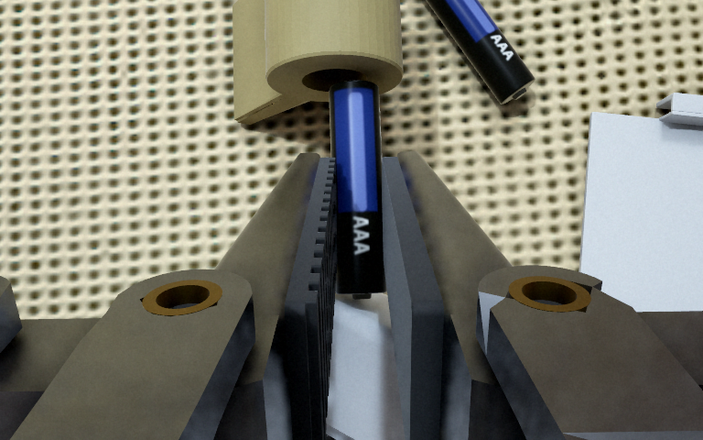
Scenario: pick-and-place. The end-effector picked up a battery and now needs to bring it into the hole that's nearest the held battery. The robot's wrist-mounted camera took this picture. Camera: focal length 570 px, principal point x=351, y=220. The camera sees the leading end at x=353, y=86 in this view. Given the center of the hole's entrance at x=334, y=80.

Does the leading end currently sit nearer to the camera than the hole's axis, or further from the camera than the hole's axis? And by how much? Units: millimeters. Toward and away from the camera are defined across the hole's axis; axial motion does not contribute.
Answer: Nearer, 2.0 mm

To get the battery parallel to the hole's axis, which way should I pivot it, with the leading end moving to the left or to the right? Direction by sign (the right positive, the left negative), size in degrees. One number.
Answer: 0

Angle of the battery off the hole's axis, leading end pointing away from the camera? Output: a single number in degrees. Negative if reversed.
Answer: 1

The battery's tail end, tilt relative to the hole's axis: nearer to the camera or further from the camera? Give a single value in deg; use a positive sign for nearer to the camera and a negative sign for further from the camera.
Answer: 1

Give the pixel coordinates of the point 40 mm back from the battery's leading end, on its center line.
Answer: x=361, y=277

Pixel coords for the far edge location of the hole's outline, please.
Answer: x=335, y=91

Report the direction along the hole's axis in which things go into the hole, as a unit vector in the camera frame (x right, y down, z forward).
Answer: [-0.03, -0.99, 0.10]

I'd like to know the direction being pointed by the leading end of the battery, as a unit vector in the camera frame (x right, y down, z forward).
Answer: [-0.04, -0.99, 0.12]

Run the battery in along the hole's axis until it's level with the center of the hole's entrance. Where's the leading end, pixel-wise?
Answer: x=353, y=76
